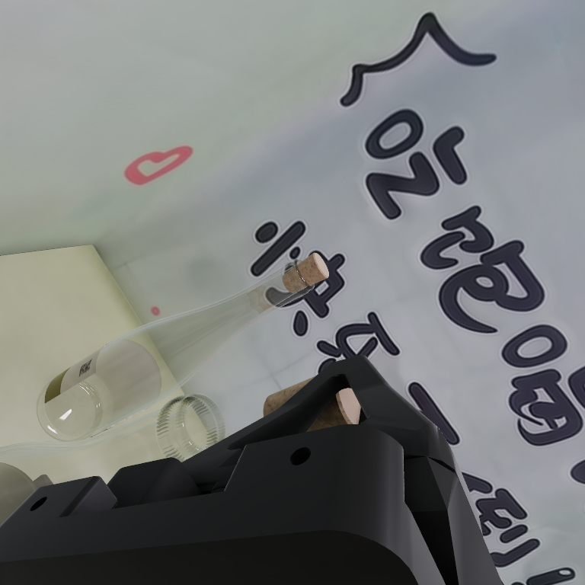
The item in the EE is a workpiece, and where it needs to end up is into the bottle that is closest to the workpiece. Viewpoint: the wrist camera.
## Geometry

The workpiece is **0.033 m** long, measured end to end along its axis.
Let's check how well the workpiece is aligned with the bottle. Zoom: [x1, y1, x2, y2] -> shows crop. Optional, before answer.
[150, 290, 420, 560]
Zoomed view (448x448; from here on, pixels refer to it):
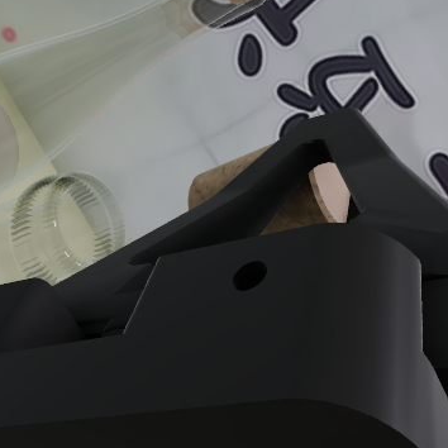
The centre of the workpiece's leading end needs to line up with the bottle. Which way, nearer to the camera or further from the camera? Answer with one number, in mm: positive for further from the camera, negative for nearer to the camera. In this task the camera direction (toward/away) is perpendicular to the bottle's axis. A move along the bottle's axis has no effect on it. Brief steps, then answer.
Leading end at (206, 209), bottle at (92, 220)
Gap along the axis ≈ 33.9 mm
Pushed straight in, it lands at (101, 255)
Its miss has a component of 3.6 px nearer to the camera
Scale that way ≈ 2.61 px/mm
Offset = 3.6 / 2.61 = 1.4 mm
Answer: 1.4
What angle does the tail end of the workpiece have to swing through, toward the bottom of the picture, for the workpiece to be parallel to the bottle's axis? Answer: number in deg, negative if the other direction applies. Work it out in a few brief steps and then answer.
Leading end at (206, 209)
30 mm back along its center line: (319, 179)
If it were straight, that would be at (313, 163)
The difference has a component of 17.4 px toward the bottom of the picture
At about 4.7 px/mm, that's 17.4 / 4.7 = 3.7 mm
Its tail end leans asin(3.7 / 30) = 7° that way, so its leading end points toward the top of the picture
Answer: -7
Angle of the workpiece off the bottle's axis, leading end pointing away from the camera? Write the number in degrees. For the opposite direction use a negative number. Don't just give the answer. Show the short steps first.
If it were straight, the workpiece would be seen about 59° from end-on
It's seen about 58° from end-on
Its tail end leans 59 - 58 = 1° nearer to the camera, so its leading end points further from the camera
Answer: 1
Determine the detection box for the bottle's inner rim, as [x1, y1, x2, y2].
[61, 180, 121, 263]
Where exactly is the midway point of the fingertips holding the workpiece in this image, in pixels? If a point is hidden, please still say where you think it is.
(345, 153)
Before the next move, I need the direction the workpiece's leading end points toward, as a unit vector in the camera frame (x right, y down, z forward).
[-0.85, 0.35, 0.40]
